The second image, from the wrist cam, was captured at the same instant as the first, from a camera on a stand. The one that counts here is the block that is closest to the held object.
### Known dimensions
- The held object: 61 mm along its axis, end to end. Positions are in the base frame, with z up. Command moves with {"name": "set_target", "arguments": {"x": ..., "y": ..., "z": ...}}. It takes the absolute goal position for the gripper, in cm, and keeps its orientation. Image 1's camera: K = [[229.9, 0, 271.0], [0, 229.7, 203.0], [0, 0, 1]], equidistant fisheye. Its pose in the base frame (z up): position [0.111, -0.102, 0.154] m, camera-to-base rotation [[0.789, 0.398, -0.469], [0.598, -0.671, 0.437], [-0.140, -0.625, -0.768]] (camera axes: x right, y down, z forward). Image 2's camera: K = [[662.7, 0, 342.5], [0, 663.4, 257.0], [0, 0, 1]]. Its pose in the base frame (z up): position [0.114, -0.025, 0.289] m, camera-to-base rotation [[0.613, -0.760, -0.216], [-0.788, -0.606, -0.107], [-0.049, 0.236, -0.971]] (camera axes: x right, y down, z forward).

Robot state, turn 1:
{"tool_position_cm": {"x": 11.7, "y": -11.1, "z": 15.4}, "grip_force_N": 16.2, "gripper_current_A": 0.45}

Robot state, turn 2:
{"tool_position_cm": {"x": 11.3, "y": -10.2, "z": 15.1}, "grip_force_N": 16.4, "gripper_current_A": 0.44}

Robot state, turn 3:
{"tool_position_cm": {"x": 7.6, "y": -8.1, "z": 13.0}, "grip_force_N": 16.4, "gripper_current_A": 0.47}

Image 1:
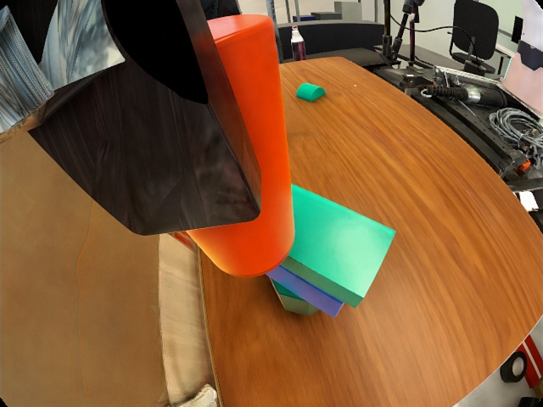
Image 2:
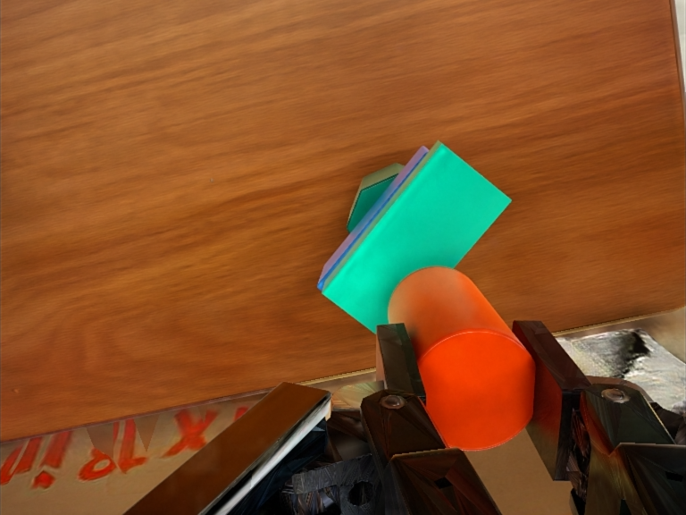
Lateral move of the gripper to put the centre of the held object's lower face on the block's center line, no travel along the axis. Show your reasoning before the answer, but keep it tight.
Now at {"x": 7.6, "y": -8.1, "z": 13.0}
Move by {"x": 1.1, "y": 1.7, "z": 0.0}
x: 7.6 + 1.1 = 8.7
y: -8.1 + 1.7 = -6.4
z: 13.0 + 0.0 = 13.0
=> {"name": "set_target", "arguments": {"x": 8.7, "y": -6.4, "z": 13.0}}
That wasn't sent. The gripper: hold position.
{"name": "set_target", "arguments": {"x": 7.6, "y": -8.1, "z": 13.0}}
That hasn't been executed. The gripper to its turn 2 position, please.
{"name": "set_target", "arguments": {"x": 11.3, "y": -10.2, "z": 15.1}}
